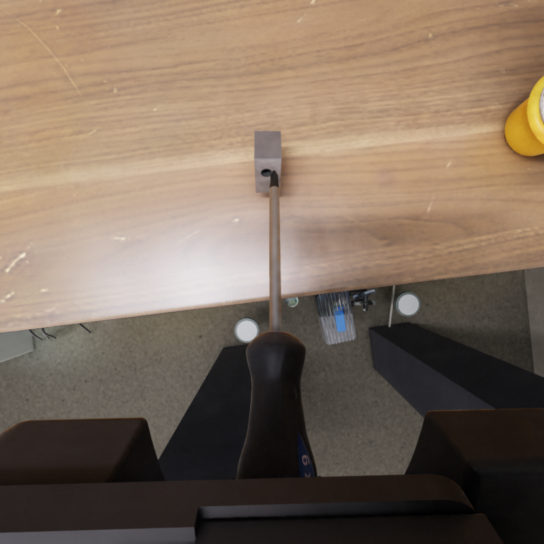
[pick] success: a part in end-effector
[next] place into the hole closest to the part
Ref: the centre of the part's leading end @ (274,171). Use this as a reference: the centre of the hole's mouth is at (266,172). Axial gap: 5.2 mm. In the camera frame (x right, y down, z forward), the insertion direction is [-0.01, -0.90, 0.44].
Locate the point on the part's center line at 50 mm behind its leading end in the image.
(274,241)
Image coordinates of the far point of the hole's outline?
(266,176)
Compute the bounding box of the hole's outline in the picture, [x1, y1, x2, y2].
[261, 169, 271, 176]
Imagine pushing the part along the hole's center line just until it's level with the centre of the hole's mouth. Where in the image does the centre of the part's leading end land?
(274,164)
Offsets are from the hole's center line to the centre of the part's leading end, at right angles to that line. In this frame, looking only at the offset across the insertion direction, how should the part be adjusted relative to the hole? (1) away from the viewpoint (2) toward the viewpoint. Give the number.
1
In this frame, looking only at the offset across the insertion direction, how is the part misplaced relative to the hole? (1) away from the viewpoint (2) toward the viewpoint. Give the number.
2
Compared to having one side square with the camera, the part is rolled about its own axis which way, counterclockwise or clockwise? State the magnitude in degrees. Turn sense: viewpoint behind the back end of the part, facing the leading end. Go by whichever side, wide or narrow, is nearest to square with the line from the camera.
Can't tell exactly from this view: somewhere between 5.0° clockwise and 31.0° counterclockwise. A closer look or another angle would help.
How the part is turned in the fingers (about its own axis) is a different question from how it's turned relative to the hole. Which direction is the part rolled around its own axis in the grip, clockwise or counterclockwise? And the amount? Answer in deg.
Can't tell exactly from this view: probably between 32.0° clockwise and 4.0° counterclockwise. A closer look or another angle would help.
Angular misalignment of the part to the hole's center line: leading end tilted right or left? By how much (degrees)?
Right, 0.6°
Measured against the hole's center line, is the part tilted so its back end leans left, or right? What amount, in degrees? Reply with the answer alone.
Left, 0.6°
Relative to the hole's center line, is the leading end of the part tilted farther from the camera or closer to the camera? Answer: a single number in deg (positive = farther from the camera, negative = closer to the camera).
-1.3
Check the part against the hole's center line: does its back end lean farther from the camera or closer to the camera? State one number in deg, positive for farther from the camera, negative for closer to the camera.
1.3
